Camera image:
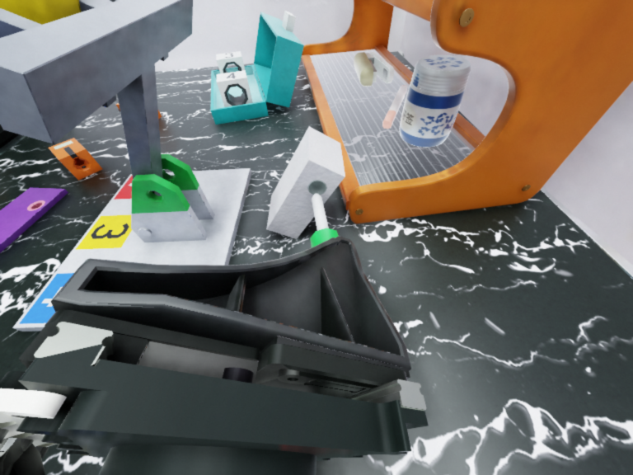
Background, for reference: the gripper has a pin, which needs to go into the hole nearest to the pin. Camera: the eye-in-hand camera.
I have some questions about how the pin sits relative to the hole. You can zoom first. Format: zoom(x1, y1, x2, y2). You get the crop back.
zoom(260, 150, 360, 250)
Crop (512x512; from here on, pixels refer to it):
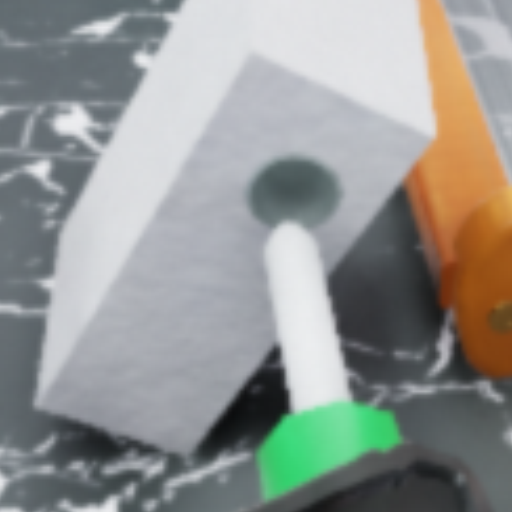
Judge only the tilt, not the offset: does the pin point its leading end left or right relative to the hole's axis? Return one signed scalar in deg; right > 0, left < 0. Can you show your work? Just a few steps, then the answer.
Leading end at (287, 233)
30 mm back along its center line: (316, 378)
If it were straight, that would be at (290, 380)
The difference has a component of 25.8 px right
At about 7.35 px/mm, that's 25.8 / 7.35 = 3.5 mm
Its rear end leans asin(3.5 / 30) = 7° that way, so its leading end points left
Answer: -7
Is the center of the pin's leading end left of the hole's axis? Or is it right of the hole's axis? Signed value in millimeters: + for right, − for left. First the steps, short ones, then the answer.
Leading end at (287, 233), hole at (293, 194)
Gap along the axis ≈ 3.6 mm
Pushed straight in, it lands at (286, 217)
Its miss has a component of 7.7 px left
Scale that way ≈ 6.59 px/mm
Offset = 7.7 / 6.59 = 1.2 mm
Answer: -1.2
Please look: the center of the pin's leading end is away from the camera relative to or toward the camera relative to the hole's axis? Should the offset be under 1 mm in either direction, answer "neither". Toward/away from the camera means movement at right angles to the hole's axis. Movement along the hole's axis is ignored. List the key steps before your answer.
Leading end at (287, 233), hole at (293, 194)
Gap along the axis ≈ 3.6 mm
Pushed straight in, it lands at (286, 217)
Its miss has a component of 23.0 px away from the camera
Scale that way ≈ 5.21 px/mm
Offset = 23.0 / 5.21 = 4.4 mm
Answer: away
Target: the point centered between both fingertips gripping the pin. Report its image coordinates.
(313, 499)
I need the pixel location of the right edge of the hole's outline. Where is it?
(336, 192)
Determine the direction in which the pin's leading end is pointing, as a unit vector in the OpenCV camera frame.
[-0.13, -0.76, 0.63]
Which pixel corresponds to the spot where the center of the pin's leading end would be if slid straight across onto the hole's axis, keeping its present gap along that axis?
(294, 209)
